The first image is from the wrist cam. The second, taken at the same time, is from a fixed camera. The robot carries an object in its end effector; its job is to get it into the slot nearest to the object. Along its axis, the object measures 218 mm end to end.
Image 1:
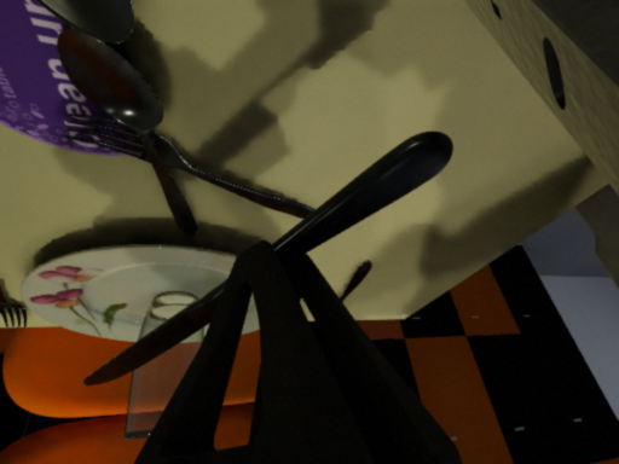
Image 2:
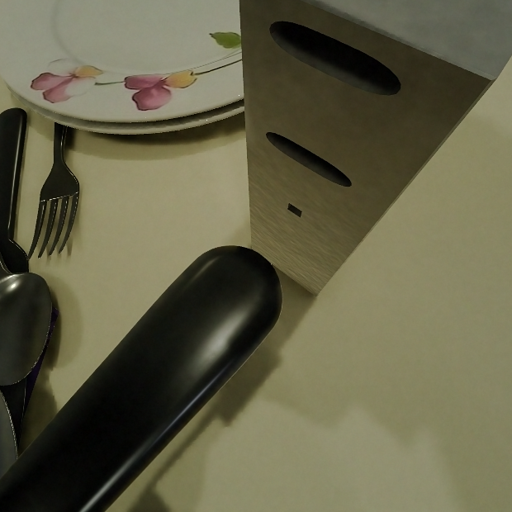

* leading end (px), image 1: [450, 139]
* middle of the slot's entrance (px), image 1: [555, 77]
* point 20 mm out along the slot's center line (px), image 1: [465, 130]
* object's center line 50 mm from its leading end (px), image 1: [316, 232]
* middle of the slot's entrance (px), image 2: [306, 158]
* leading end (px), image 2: [263, 256]
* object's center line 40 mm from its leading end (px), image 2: [117, 424]
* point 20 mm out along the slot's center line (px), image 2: [254, 221]
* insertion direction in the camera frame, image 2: [0.63, -0.71, 0.32]
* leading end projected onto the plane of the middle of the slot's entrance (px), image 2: [323, 179]
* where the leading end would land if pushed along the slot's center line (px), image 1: [548, 80]

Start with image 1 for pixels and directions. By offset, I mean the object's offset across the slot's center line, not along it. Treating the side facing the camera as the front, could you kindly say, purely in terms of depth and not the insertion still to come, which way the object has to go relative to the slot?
Toward the front

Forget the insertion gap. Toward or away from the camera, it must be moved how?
Toward the camera

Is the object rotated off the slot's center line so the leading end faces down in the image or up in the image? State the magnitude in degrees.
up, 5°

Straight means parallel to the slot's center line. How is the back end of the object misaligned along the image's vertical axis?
Tilted down

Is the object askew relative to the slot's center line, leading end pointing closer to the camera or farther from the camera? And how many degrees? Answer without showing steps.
farther, 5°

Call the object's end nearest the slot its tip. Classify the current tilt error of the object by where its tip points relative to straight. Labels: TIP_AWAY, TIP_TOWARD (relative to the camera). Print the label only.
TIP_AWAY

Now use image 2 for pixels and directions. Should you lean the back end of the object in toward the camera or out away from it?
away

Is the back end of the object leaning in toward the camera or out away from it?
toward

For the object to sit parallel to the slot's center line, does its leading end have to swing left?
yes
